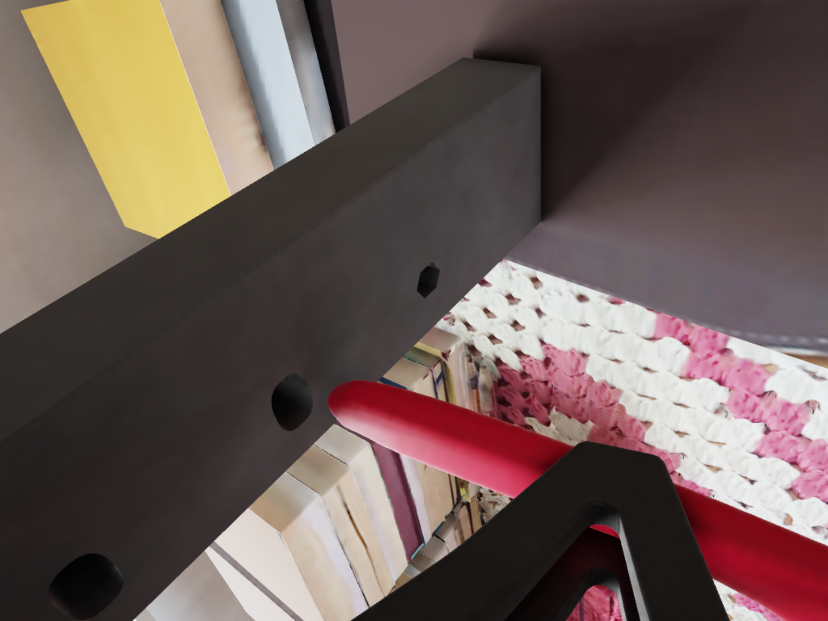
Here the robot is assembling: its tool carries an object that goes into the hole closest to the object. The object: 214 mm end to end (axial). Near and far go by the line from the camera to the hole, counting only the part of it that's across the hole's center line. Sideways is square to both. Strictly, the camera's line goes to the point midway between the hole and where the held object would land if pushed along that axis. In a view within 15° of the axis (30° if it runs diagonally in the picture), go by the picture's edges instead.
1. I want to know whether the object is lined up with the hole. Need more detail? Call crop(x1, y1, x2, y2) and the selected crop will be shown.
crop(210, 280, 540, 610)
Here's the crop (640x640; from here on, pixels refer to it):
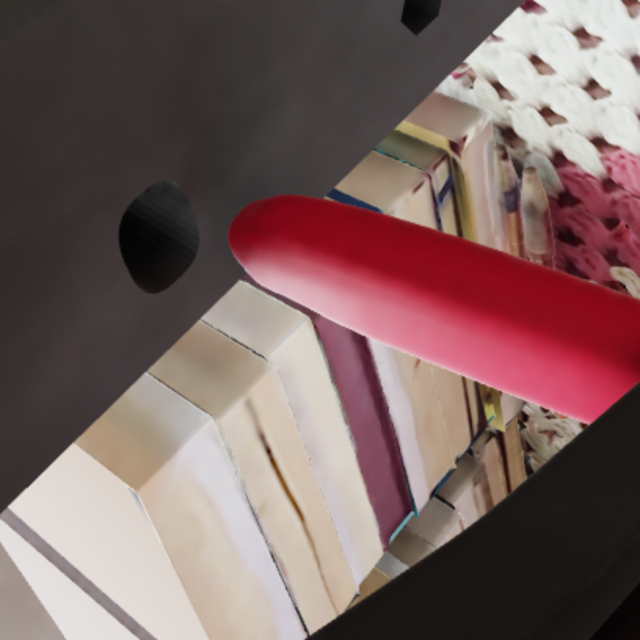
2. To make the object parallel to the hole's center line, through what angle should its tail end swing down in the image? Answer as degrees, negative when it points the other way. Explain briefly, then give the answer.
Leading end at (239, 225)
50 mm back along its center line: (593, 361)
If it were straight, that would be at (575, 421)
The difference has a component of 59.4 px up in the image
At about 9.8 px/mm, that's 59.4 / 9.8 = 6.1 mm
Its tail end leans asin(6.1 / 50) = 7° that way, so its leading end points down in the image
=> 7
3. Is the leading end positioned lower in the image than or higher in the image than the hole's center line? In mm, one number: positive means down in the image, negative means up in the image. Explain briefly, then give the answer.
Leading end at (239, 225), hole at (160, 237)
Gap along the axis ≈ 9.6 mm
Pushed straight in, it lands at (189, 196)
Its miss has a component of 50.3 px up in the image
Scale that way ≈ 7.79 px/mm
Offset = 50.3 / 7.79 = 6.5 mm
=> -6.5
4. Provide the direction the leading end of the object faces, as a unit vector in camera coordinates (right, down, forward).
[-0.81, -0.20, 0.55]
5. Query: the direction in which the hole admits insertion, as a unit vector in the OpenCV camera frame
[-0.77, -0.33, 0.55]
